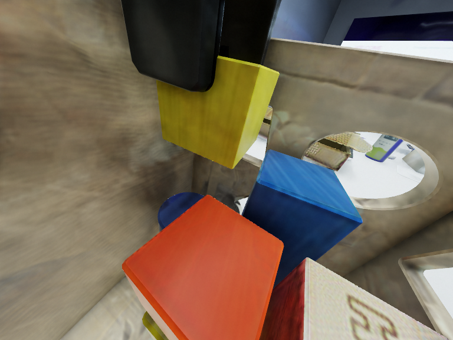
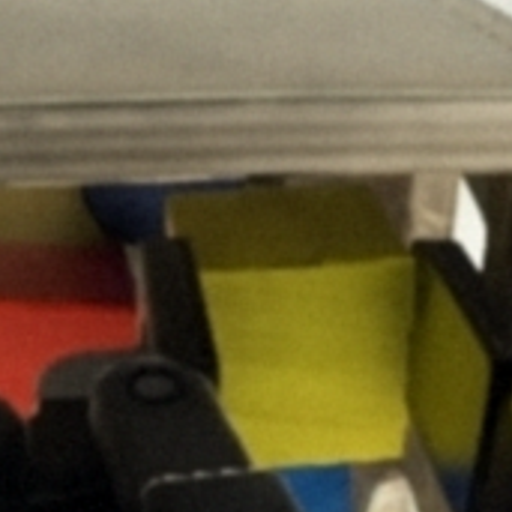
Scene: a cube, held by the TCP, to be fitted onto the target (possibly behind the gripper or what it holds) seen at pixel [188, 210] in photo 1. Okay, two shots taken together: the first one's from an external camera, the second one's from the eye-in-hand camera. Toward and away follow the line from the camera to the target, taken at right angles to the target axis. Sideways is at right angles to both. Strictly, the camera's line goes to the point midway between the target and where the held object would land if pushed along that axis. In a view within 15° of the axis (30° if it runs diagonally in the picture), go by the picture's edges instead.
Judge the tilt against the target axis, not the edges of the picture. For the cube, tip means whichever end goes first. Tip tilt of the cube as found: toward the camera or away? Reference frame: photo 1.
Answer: As found, the tip is tilted 4° away from the camera.

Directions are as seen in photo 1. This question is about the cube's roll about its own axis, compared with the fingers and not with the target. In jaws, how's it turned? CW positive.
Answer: -4°

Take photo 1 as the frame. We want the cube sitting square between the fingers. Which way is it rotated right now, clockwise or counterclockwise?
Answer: Right now it's rotated counterclockwise, by 4°.

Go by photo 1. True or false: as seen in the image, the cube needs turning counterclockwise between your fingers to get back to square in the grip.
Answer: False

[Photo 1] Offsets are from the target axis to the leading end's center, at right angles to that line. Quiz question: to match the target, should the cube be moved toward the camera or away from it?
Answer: Toward it

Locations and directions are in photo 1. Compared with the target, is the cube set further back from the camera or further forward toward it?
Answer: Further back

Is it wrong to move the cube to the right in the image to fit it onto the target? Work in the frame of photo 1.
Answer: Yes

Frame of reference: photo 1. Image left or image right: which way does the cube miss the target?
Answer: Image right

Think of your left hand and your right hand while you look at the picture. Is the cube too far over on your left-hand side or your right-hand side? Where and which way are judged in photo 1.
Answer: It's too far over on the right-hand side.
